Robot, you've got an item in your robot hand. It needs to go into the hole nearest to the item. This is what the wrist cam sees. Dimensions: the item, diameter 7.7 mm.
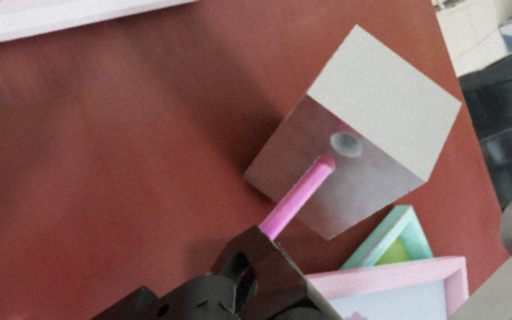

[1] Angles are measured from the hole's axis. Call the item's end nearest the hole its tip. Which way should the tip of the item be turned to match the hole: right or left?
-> Left
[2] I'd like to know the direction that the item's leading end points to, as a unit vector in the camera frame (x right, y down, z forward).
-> [0.65, -0.70, 0.31]
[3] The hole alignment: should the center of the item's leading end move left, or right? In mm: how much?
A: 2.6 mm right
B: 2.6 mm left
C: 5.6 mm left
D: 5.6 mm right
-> A
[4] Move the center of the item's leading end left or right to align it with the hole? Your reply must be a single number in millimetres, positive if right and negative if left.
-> 2.6
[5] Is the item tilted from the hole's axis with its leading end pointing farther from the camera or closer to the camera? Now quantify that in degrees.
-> closer, 11.9°
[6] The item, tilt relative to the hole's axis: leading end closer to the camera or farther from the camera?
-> closer
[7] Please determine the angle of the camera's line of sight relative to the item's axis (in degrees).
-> 66.4°
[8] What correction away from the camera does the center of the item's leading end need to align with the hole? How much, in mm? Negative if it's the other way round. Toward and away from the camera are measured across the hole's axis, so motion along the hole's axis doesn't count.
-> -3.2
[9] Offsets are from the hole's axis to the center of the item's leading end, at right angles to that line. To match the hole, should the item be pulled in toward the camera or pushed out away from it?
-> Pulled in
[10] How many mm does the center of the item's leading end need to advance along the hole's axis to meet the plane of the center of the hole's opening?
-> 8.2 mm
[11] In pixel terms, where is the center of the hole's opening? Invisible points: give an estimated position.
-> (345, 145)
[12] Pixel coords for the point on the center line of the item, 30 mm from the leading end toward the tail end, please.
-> (281, 215)
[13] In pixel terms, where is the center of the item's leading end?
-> (328, 159)
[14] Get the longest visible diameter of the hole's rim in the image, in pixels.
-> 33 px
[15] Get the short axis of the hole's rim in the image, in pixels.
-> 20 px
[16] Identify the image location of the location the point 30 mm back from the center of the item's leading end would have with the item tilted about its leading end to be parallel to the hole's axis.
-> (293, 217)
